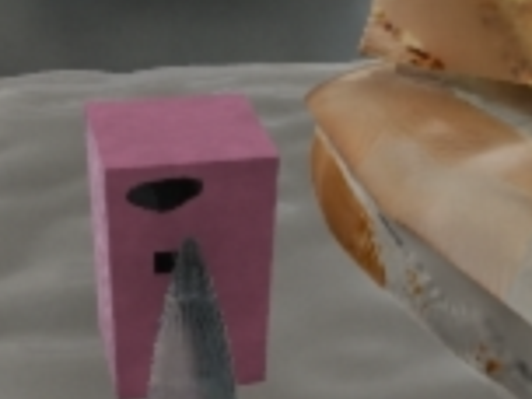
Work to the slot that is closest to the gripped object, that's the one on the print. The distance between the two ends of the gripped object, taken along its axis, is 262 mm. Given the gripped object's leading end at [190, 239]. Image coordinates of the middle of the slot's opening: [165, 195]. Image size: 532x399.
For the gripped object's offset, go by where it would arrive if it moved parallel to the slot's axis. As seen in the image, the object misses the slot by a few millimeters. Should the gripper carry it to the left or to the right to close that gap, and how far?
To the left, 1.5 mm
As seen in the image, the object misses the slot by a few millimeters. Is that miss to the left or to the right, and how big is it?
To the right, 1.5 mm
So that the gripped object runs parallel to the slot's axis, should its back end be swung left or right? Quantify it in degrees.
12° right
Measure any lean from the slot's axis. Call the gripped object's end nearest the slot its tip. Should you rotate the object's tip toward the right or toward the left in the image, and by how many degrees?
Toward the left, 12°
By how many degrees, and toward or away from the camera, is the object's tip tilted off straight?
3 degrees, toward the camera.
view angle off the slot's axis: 28°
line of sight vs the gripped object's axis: 36°
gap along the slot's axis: 18.5 mm
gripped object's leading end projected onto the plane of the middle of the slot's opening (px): [172, 195]
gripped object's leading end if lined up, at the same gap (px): [182, 240]
